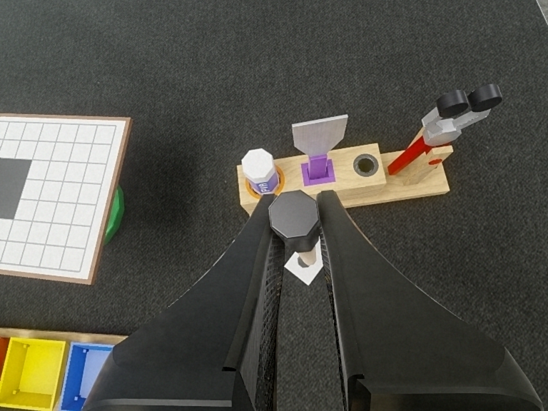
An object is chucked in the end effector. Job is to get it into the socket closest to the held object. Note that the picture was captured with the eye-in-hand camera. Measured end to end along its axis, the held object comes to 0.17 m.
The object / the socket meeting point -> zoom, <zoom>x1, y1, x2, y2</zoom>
<zoom>250, 230, 350, 330</zoom>
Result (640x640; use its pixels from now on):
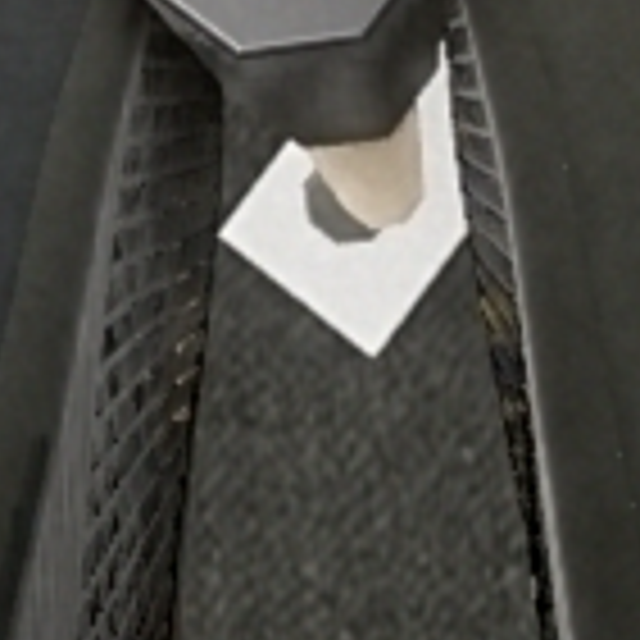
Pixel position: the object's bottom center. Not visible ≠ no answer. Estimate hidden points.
(383, 187)
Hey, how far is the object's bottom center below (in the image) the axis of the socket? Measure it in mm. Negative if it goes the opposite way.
+1
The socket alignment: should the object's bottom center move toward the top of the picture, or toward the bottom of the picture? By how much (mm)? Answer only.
1 mm up
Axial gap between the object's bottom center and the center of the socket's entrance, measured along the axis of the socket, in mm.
Unclear from nearly end-on: roughly 21 to 49 mm. A side view would settle it.
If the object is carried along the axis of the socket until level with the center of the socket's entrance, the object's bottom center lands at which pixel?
(383, 202)
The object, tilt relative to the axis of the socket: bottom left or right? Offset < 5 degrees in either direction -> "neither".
neither
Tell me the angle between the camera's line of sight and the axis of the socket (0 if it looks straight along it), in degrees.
4.2
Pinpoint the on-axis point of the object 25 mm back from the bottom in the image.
(377, 171)
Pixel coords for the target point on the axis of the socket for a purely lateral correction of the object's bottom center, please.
(344, 182)
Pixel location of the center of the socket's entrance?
(349, 197)
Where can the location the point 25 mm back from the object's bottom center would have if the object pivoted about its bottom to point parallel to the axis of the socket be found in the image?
(382, 170)
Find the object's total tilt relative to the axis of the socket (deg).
1.3
